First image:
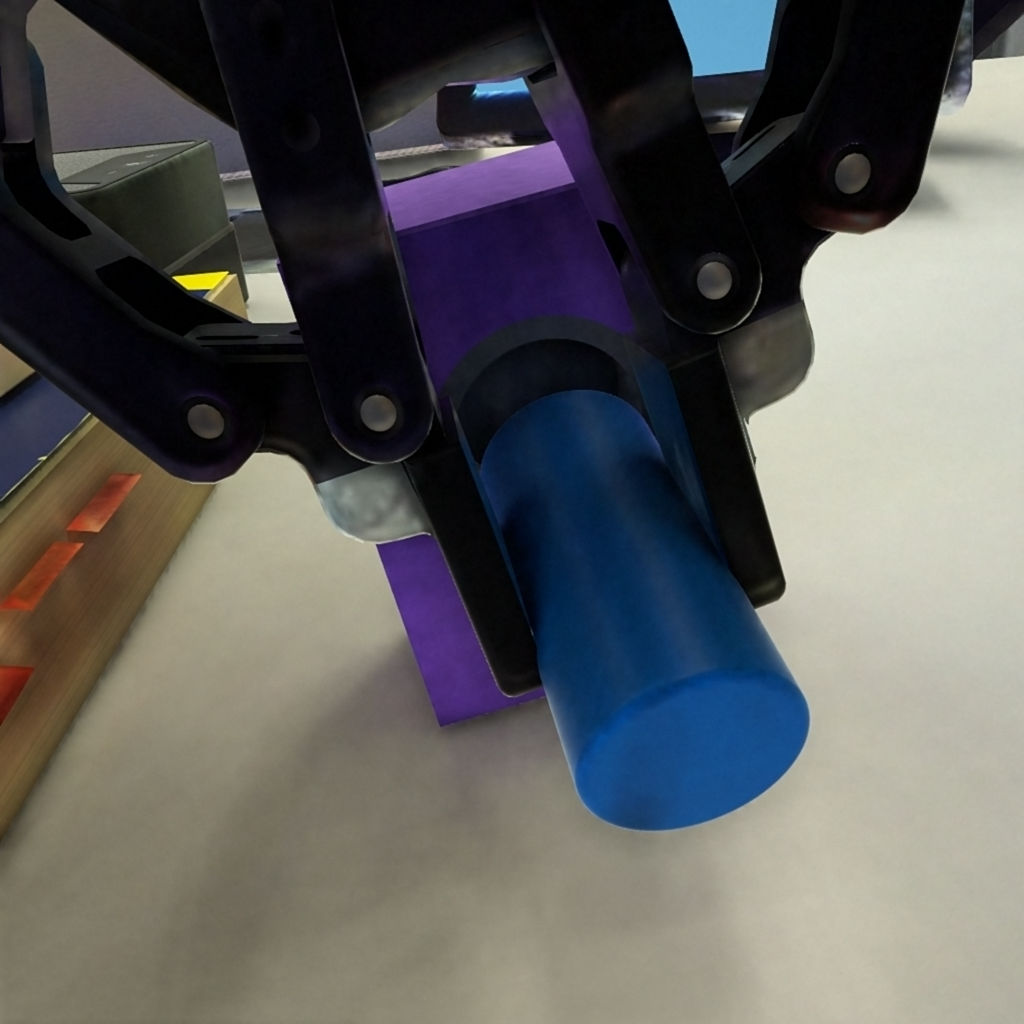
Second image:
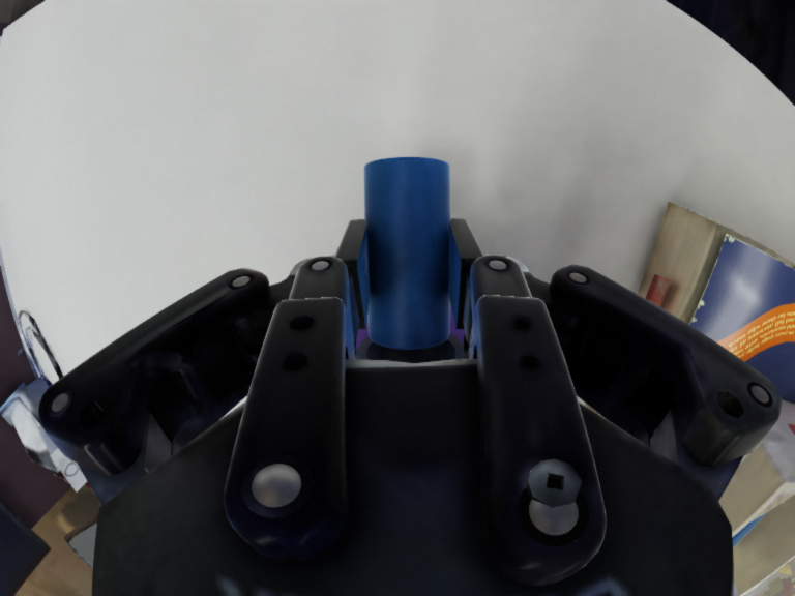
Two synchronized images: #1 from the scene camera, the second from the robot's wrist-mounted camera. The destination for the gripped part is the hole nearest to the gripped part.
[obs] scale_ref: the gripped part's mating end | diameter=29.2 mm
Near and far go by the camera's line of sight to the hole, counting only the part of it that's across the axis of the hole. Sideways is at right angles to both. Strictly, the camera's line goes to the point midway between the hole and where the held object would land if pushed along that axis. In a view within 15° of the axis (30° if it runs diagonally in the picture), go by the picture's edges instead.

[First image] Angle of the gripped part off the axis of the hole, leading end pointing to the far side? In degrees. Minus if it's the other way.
-11

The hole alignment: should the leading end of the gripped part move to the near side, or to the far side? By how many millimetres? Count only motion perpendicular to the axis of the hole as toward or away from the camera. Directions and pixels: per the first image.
Near side, 4.9 mm

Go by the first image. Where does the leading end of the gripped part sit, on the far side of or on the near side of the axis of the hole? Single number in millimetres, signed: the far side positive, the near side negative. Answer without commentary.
4.9

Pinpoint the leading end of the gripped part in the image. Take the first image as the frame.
(565, 463)

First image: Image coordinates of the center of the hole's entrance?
(549, 431)

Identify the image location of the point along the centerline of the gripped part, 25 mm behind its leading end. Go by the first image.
(609, 563)

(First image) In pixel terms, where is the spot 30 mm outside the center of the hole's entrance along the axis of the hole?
(591, 516)

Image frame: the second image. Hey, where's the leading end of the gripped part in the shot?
(409, 336)

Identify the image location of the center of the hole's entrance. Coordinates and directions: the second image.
(411, 351)

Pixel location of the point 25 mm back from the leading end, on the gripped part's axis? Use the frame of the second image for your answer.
(408, 266)

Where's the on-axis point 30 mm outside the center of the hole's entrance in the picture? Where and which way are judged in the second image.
(410, 270)

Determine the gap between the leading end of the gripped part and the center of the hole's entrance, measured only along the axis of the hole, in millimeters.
3.6 mm

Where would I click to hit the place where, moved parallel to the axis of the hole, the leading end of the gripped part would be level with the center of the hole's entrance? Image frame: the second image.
(409, 344)

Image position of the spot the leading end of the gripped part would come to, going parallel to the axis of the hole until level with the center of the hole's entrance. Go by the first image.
(561, 454)

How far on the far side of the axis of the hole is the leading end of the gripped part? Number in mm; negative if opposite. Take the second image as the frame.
4.8
